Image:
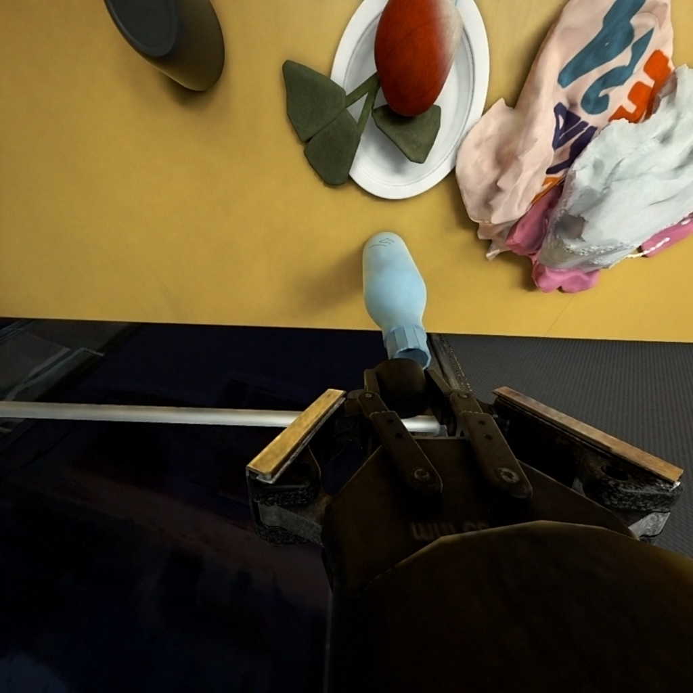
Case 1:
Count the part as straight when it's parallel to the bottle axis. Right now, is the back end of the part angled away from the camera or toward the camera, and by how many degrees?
Away from the camera, 4 degrees

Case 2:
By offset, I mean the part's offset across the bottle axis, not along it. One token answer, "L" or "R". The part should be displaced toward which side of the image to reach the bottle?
R

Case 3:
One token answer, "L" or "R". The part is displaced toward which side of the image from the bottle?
L
